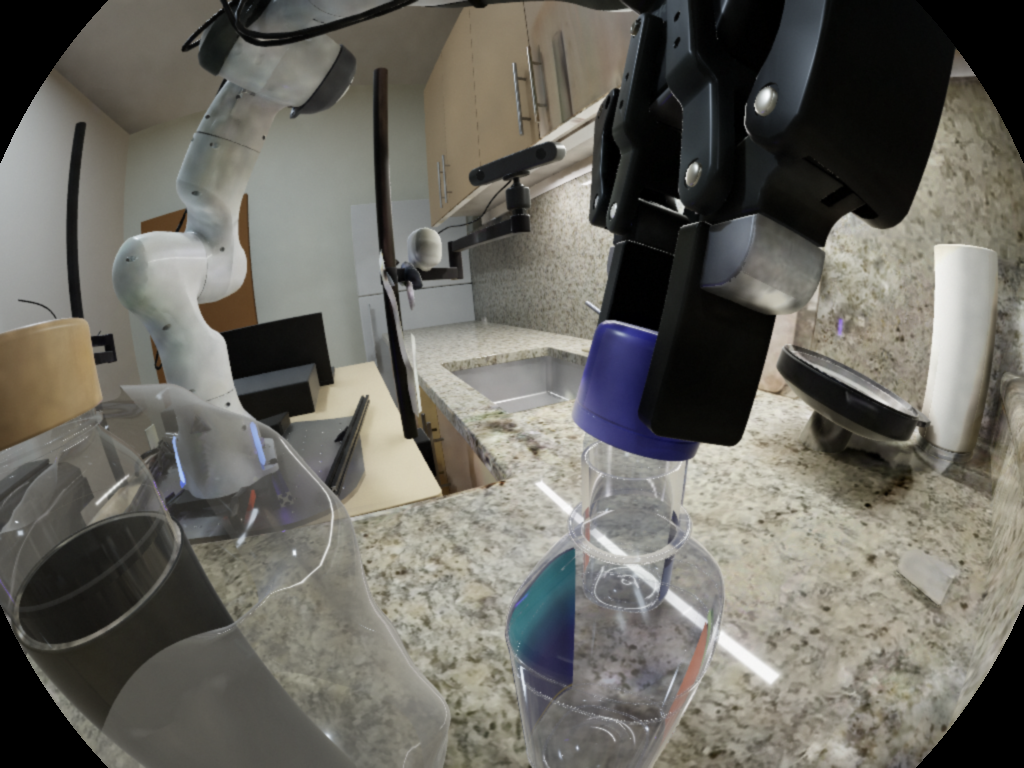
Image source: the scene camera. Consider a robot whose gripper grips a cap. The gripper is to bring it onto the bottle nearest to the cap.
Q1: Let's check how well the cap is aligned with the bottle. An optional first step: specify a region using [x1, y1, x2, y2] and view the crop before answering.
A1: [510, 380, 730, 600]
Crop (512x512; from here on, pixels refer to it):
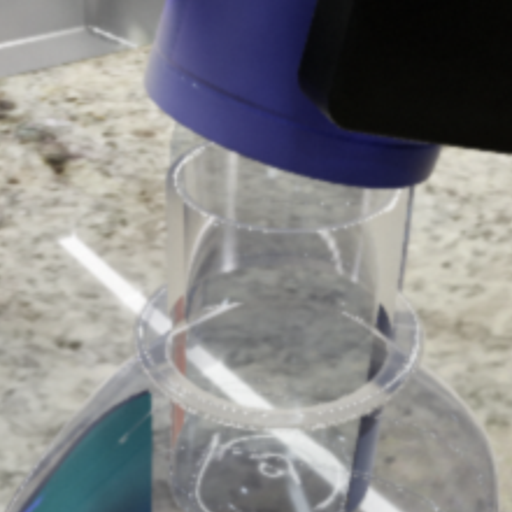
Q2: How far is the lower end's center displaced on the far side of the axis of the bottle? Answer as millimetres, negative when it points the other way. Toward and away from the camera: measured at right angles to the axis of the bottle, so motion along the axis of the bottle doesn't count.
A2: 0.0
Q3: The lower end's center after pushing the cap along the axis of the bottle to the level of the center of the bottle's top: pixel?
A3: [287, 176]
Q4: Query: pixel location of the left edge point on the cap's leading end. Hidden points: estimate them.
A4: [143, 77]
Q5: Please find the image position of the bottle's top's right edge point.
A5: [410, 178]
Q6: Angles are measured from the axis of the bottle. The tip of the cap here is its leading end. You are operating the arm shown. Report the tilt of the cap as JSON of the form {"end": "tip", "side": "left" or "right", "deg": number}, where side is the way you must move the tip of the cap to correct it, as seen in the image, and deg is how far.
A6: {"end": "tip", "side": "right", "deg": 16}
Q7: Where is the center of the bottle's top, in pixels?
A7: [288, 176]
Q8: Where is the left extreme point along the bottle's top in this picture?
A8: [165, 172]
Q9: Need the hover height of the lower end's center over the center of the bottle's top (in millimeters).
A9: 6.1
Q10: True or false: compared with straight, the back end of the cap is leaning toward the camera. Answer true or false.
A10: false
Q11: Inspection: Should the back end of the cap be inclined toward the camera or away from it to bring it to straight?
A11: The back end should be inclined 6° toward the camera.
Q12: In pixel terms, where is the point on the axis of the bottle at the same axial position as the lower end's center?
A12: [290, 121]
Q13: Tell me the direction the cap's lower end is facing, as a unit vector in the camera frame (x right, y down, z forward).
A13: [-0.22, 0.95, 0.24]
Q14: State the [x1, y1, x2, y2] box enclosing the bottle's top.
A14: [166, 128, 408, 237]
